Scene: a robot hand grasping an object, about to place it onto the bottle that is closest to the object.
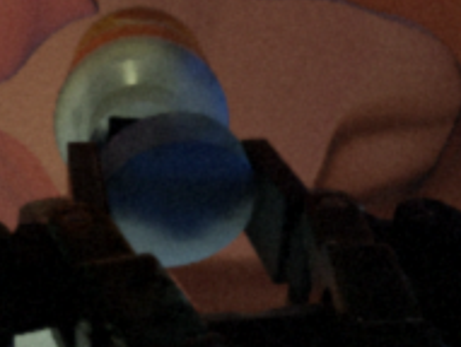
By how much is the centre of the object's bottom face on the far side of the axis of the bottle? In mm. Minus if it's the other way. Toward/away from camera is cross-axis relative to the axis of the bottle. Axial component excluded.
-1

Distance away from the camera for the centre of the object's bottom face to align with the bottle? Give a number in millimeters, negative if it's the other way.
1

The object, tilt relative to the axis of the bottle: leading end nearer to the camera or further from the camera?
Nearer

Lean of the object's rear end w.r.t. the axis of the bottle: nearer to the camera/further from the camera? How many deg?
Further, 14 degrees

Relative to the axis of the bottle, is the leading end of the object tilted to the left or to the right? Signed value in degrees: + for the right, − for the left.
-5

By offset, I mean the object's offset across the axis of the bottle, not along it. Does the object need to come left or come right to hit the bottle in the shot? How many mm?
Left, 6 mm

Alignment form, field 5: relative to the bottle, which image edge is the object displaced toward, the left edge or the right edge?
Right edge
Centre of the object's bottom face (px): [169, 178]
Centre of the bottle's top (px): [142, 154]
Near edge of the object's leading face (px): [165, 112]
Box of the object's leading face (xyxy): [91, 111, 245, 236]
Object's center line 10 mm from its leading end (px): [176, 203]
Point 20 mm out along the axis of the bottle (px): [144, 183]
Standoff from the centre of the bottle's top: 21 mm
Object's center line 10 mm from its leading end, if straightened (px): [171, 195]
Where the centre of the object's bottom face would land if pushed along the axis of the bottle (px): [165, 148]
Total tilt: 15 degrees
